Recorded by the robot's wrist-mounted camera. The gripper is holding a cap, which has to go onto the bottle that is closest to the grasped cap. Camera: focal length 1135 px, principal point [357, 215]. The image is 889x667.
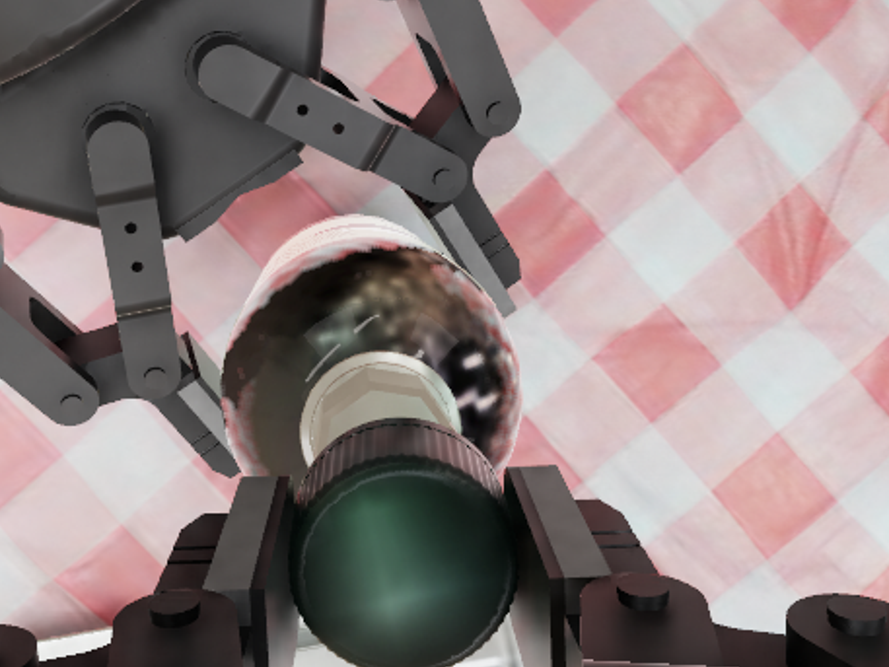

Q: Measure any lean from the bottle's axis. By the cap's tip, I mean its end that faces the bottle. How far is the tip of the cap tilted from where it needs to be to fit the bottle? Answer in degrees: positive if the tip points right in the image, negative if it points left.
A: +4°
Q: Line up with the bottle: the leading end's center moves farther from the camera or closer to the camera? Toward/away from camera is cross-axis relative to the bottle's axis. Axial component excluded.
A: Closer
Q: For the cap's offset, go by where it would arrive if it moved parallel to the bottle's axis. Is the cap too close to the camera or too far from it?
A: Too far
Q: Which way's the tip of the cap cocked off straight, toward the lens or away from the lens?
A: Toward
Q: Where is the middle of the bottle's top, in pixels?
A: [386, 453]
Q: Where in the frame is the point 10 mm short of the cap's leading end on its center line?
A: [402, 548]
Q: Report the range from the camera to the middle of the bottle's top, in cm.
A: 19.2 cm
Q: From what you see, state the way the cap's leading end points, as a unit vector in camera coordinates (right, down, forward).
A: [0.01, -0.12, 0.99]
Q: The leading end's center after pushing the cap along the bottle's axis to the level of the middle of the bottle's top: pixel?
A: [387, 465]
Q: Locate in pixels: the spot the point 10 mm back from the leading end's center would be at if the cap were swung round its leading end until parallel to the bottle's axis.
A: [406, 542]
